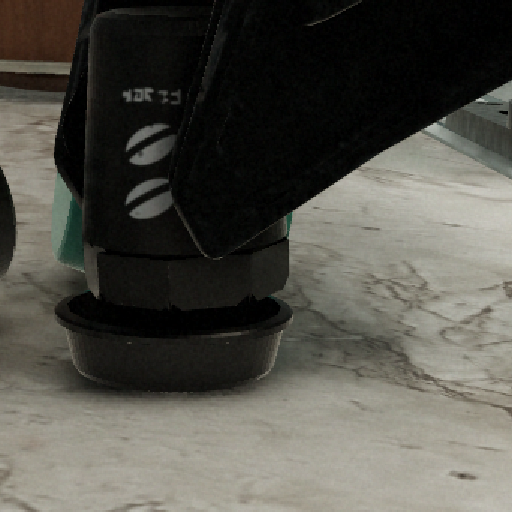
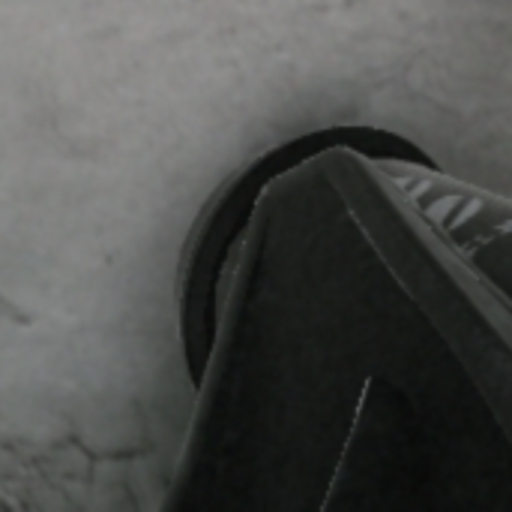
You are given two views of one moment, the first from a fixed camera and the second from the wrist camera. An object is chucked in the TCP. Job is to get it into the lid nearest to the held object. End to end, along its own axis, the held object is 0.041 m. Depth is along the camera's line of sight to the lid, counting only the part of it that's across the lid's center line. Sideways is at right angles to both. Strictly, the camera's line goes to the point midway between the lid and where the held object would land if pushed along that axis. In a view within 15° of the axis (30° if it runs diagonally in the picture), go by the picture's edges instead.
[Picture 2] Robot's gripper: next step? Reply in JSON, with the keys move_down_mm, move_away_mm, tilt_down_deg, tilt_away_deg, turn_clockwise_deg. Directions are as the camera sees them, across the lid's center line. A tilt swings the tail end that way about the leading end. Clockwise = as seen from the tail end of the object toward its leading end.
{"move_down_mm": -0.4, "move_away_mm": 2.8, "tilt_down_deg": 3, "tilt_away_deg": 0, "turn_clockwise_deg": 0}
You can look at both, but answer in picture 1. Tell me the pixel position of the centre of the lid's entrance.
(175, 305)
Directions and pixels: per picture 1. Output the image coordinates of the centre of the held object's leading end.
(187, 284)
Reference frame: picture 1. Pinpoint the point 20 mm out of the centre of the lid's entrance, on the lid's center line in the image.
(177, 177)
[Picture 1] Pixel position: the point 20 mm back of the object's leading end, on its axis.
(182, 154)
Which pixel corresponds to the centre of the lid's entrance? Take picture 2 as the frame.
(339, 296)
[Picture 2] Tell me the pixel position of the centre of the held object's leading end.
(338, 300)
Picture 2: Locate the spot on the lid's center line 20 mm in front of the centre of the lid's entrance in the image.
(450, 350)
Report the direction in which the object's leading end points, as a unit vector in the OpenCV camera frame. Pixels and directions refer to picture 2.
[-0.60, 0.00, 0.80]
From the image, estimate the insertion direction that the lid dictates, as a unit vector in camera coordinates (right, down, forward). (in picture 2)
[-0.59, -0.05, 0.81]
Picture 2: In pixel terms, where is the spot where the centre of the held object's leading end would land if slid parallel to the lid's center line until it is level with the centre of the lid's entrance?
(319, 290)
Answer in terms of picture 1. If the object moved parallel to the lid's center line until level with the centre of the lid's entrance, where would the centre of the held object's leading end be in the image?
(186, 309)
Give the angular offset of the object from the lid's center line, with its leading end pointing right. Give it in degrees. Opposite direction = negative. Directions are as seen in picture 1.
3
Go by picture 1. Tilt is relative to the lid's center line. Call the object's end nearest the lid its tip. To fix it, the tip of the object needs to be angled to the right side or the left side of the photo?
It needs to be angled to the left side.
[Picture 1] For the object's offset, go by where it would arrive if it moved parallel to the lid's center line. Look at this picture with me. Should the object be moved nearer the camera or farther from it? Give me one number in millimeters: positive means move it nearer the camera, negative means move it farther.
-2.3 mm
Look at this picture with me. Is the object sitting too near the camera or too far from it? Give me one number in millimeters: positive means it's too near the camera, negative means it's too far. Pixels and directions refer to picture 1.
+2.3 mm
